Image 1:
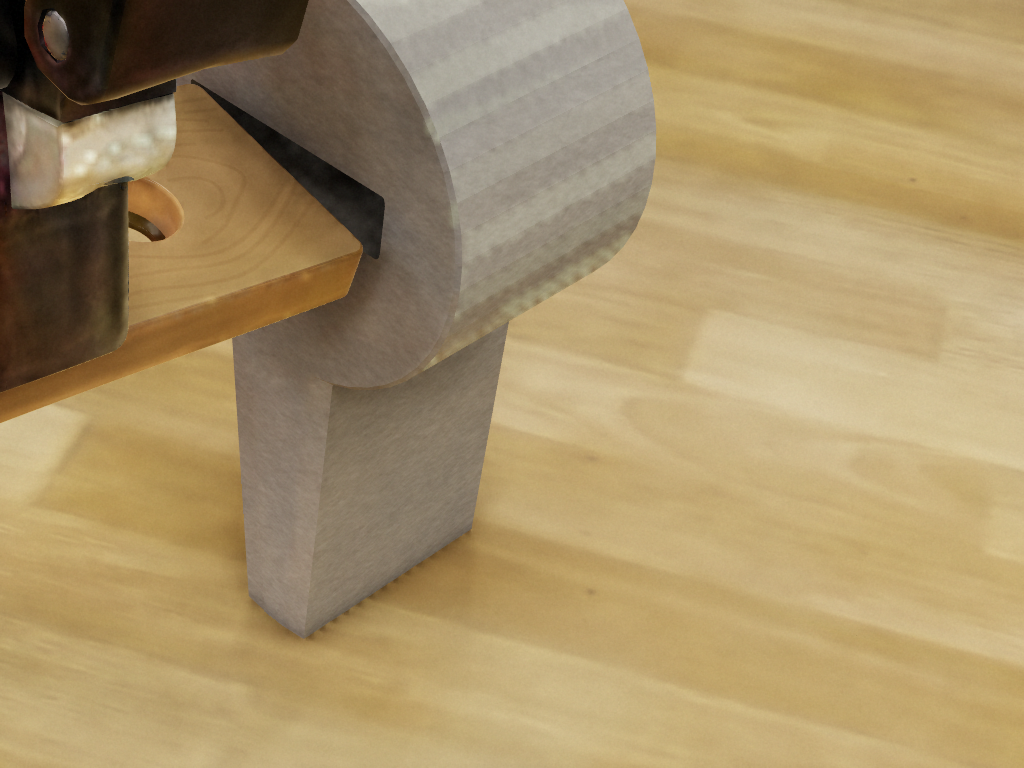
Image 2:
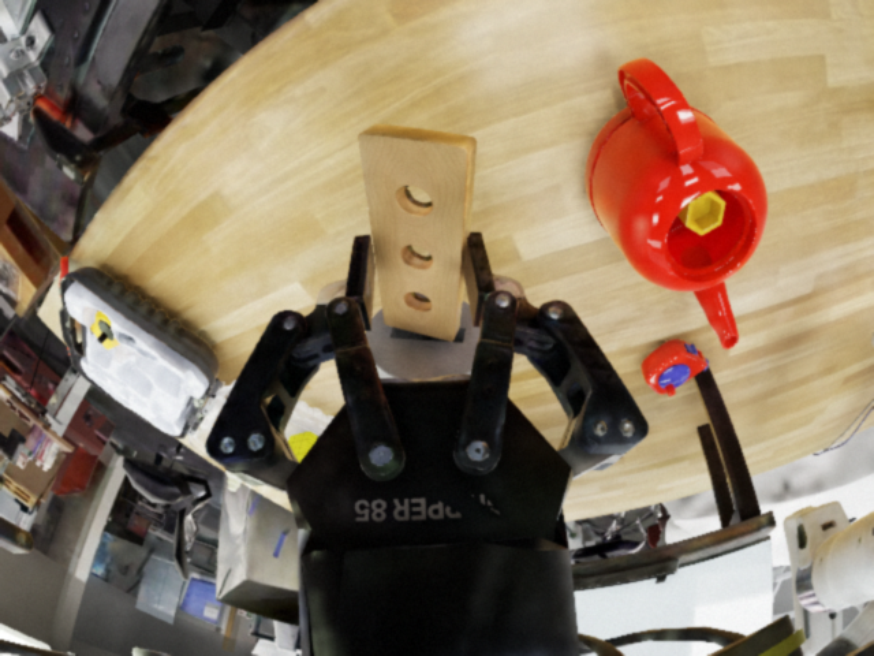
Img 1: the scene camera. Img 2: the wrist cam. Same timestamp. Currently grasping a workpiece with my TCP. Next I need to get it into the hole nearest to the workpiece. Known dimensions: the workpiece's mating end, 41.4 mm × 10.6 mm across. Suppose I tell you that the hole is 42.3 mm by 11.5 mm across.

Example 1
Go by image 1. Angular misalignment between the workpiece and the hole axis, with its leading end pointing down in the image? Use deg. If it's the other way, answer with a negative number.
7

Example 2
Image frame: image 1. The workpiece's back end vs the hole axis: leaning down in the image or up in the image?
Up

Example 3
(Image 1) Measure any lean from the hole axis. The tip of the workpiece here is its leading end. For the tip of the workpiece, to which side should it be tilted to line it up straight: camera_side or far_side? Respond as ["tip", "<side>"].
["tip", "camera_side"]

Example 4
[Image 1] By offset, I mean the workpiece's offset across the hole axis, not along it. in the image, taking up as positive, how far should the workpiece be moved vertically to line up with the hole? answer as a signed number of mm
+1.4 mm

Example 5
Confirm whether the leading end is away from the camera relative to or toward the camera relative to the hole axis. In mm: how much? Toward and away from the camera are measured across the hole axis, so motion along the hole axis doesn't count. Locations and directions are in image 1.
2.8 mm toward

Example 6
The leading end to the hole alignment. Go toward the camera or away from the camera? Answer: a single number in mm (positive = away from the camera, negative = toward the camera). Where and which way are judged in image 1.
2.8

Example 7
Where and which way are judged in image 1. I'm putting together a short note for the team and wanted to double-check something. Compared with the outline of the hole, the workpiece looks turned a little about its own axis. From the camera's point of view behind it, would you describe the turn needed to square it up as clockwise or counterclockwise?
Counterclockwise

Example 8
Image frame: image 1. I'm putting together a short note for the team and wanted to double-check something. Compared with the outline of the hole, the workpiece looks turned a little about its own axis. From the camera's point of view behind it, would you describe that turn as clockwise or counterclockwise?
Clockwise
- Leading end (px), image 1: (275, 182)
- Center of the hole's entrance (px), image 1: (282, 168)
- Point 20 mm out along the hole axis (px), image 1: (176, 219)
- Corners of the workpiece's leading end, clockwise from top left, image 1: (199, 77), (372, 242), (353, 294), (185, 129)
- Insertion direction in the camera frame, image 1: [0.68, -0.42, 0.60]
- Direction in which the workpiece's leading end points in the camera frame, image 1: [0.68, -0.29, 0.67]
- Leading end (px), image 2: (422, 328)
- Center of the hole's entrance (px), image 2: (427, 333)
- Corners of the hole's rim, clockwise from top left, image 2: (393, 323), (465, 328), (464, 342), (389, 337)
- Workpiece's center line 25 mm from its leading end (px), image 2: (421, 299)
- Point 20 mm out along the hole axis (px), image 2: (427, 307)
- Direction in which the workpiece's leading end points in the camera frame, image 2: [-0.02, 0.60, 0.80]
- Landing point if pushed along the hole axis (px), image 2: (422, 333)
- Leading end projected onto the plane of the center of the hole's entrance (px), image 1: (296, 172)
